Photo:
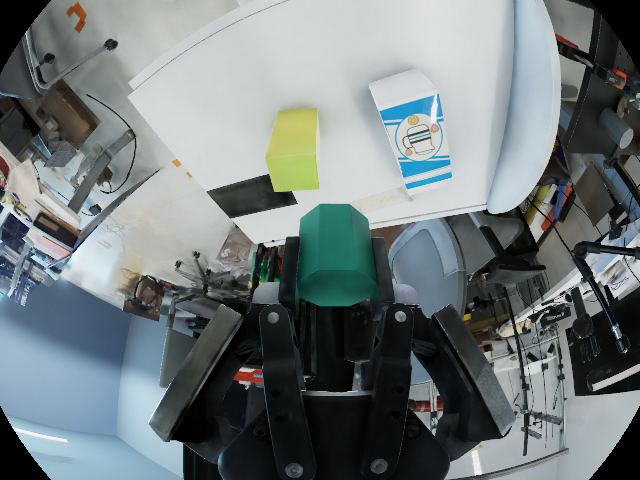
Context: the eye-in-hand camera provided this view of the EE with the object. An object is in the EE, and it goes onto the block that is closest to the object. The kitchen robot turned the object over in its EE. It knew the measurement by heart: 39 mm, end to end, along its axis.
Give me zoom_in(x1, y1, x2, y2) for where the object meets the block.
zoom_in(240, 90, 480, 330)
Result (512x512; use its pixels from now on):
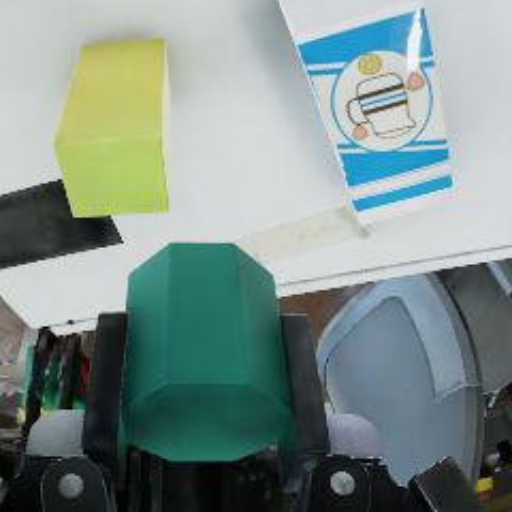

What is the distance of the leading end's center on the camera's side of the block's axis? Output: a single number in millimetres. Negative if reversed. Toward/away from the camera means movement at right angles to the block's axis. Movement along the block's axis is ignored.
-11

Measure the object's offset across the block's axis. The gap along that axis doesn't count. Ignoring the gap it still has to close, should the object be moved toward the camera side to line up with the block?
Yes

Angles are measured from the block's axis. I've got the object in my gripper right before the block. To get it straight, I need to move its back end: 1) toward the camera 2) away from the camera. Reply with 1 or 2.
2

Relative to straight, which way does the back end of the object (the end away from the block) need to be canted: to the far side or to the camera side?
Far side

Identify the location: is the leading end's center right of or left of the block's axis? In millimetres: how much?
25 mm right

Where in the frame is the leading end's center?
[201, 293]

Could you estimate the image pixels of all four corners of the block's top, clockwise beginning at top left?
[50, 145], [161, 136], [170, 214], [72, 219]

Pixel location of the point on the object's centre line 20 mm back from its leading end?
[203, 356]

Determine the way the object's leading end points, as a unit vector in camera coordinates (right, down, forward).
[0.01, -0.78, 0.62]

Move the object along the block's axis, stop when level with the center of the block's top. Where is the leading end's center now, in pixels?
[198, 211]

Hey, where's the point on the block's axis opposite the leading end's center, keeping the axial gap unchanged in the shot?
[103, 263]
